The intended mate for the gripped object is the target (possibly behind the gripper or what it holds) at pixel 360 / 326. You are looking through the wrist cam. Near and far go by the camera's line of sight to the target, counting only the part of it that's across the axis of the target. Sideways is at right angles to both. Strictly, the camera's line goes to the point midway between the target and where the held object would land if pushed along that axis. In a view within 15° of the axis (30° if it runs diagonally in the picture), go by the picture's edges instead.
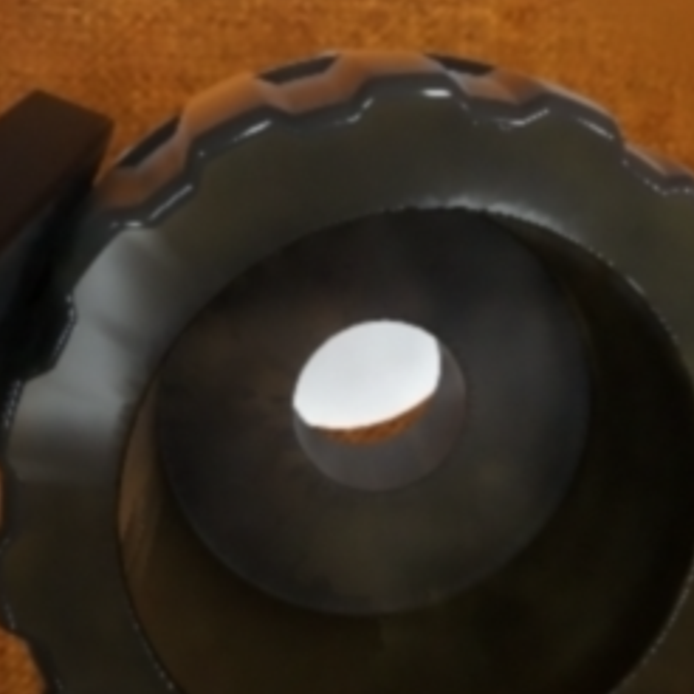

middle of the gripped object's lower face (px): [361, 365]
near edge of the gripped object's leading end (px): [224, 79]
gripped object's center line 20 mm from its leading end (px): [396, 442]
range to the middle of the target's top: 11.9 cm
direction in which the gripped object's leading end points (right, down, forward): [-0.16, -0.12, 0.98]
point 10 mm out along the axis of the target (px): [374, 352]
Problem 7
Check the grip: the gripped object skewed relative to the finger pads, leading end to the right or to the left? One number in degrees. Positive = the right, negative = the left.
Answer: -2.6
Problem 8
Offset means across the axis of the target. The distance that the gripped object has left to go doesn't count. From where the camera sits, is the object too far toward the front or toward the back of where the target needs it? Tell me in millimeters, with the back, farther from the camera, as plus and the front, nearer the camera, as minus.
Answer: -2.6 mm
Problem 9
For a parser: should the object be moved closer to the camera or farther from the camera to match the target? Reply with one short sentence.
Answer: It should be moved farther from the camera.
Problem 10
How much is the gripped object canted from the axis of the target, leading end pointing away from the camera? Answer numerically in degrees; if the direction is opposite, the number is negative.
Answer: 1.3
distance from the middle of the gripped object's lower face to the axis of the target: 3.1 mm
